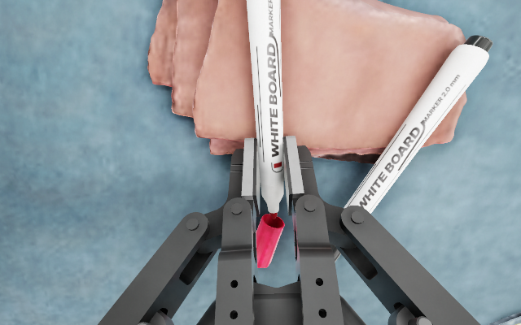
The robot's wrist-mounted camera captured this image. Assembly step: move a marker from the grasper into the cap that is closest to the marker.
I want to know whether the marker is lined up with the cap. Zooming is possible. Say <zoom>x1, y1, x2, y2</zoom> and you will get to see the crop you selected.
<zoom>230, 160, 330, 260</zoom>
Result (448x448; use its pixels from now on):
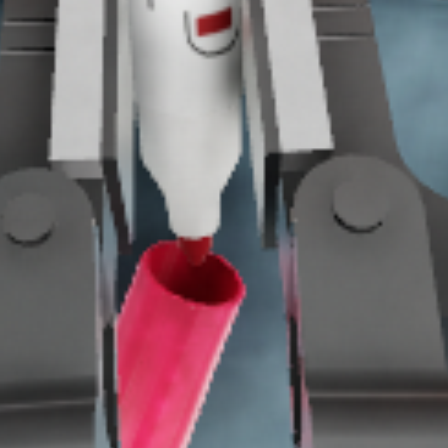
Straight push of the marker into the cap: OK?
No. Tilt the marker's rear end 20 degrees to the right and 6 degrees away from the viewer, pivoting on its leading end. Then slide it straight in.
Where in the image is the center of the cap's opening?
(193, 273)
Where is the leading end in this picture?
(196, 262)
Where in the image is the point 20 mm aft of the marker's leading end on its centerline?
(190, 133)
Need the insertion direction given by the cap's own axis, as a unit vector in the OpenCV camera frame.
[-0.29, 0.89, 0.36]
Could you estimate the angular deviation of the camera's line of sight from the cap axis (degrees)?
58
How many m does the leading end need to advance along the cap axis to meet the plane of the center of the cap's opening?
0.002 m
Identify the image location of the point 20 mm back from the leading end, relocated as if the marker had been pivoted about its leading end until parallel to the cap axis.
(244, 138)
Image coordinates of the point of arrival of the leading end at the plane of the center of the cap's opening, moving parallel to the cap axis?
(192, 272)
